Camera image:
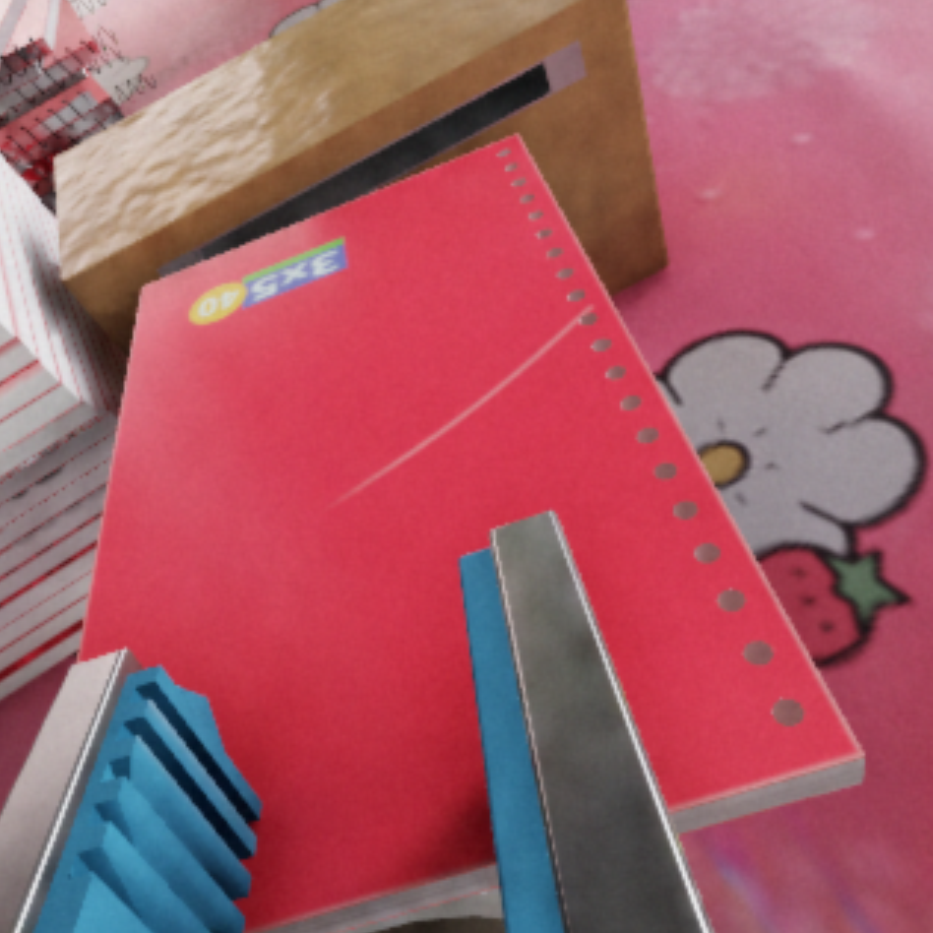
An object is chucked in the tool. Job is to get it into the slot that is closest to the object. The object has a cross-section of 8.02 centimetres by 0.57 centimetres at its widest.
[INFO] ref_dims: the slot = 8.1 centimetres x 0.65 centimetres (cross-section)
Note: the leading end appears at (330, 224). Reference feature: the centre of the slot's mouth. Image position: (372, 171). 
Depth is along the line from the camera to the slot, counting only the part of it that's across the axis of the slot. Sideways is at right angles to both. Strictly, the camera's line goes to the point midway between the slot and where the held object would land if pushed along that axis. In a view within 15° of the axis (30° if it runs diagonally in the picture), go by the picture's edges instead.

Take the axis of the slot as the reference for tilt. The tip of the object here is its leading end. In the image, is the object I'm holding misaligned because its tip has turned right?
Yes
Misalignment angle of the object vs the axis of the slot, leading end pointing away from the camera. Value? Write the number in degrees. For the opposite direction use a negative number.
5
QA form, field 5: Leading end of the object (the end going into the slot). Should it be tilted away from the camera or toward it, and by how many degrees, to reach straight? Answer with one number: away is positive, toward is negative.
-5°
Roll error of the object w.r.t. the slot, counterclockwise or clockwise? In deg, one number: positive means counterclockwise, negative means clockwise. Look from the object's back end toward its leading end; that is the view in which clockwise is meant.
-2
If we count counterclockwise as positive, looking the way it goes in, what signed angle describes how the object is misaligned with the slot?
-2°
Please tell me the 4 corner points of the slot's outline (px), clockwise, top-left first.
(192, 252), (543, 62), (551, 91), (209, 277)
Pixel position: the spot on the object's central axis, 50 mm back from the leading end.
(350, 376)
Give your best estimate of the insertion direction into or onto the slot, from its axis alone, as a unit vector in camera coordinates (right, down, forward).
[-0.32, -0.67, 0.67]
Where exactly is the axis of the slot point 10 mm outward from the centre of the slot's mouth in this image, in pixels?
(386, 193)
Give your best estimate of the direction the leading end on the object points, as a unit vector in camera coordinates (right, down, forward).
[-0.15, -0.70, 0.70]
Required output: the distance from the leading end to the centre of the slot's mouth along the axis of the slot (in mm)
11 mm
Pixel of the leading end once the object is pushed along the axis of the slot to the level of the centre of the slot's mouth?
(317, 201)
